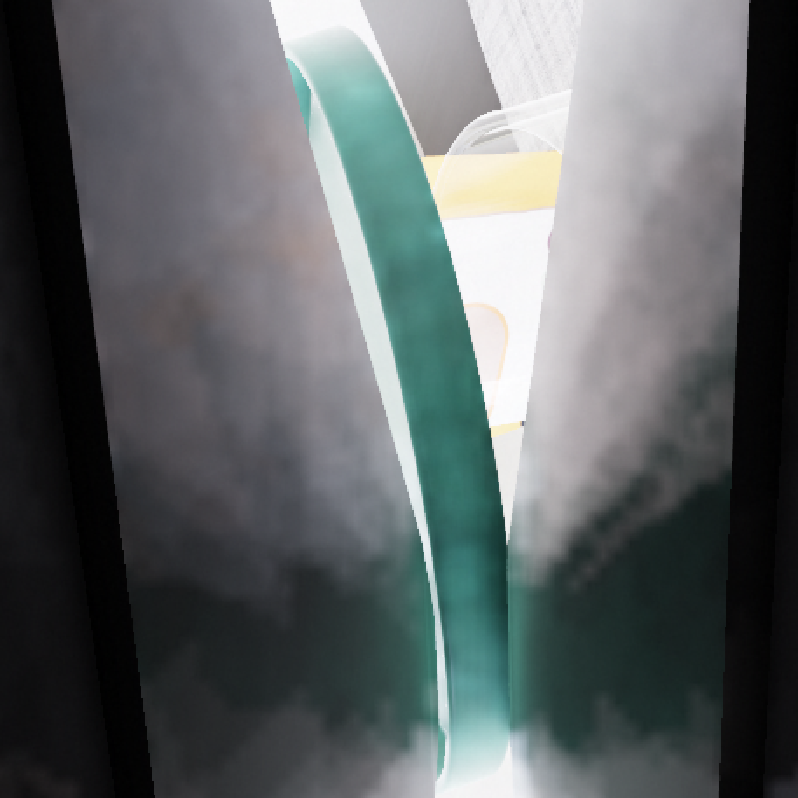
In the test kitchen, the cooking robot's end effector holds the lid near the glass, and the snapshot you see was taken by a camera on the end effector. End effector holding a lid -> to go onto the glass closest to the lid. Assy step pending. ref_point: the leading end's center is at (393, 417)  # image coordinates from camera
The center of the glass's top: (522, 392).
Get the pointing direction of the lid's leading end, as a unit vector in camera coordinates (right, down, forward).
[0.96, -0.21, 0.16]
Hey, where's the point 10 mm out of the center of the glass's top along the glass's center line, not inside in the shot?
(452, 409)
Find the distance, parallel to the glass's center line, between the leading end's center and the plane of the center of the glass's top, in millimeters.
18.1 mm
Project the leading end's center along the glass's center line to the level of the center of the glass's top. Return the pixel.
(522, 386)
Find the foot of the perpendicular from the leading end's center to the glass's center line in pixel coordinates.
(393, 423)
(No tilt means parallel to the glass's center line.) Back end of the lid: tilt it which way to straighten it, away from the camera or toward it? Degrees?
Toward the camera, 7°
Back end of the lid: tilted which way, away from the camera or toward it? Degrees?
Away from the camera, 7°
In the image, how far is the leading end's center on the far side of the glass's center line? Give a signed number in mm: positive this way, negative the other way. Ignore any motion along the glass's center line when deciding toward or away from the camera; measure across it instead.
-0.6
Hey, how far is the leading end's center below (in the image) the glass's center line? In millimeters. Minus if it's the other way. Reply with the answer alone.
-0.7
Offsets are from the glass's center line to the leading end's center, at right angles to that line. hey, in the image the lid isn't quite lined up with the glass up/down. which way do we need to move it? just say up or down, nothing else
down
